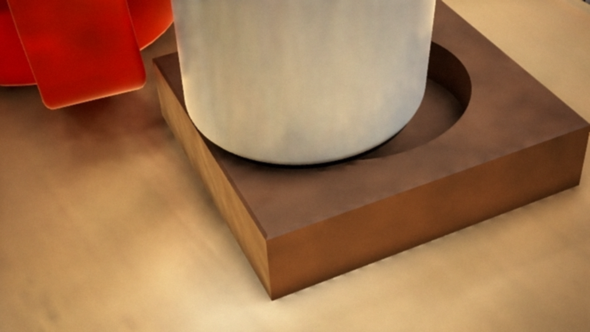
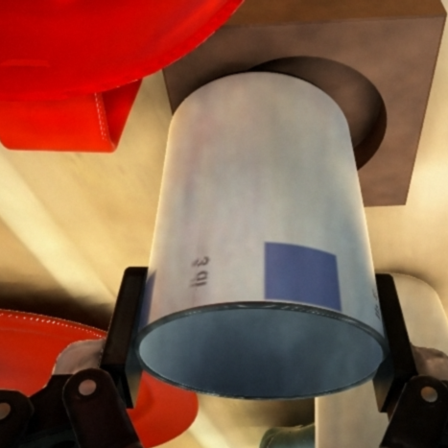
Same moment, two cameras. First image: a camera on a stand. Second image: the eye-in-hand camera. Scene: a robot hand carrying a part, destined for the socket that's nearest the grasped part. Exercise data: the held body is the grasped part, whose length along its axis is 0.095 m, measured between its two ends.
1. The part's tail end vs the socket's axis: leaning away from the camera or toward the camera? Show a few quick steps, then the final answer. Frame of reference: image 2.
Leading end at (259, 136)
50 mm back along its center line: (259, 238)
If it were straight, that would be at (259, 231)
The difference has a component of 6.8 px away from the camera
At about 1.94 px/mm, that's 6.8 / 1.94 = 3.5 mm
Its tail end leans asin(3.5 / 50) = 4° that way, so its leading end points toward the camera
Answer: Away
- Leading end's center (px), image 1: (305, 93)
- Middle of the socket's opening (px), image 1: (352, 87)
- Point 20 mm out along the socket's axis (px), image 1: (352, 30)
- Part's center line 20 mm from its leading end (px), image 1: (303, 37)
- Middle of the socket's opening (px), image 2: (297, 131)
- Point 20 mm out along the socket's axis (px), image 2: (300, 165)
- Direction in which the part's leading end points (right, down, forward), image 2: [-0.01, -0.80, 0.60]
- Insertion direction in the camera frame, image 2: [-0.02, -0.76, 0.65]
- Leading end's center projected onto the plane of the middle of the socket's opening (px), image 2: (259, 131)
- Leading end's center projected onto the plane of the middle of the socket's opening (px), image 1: (305, 101)
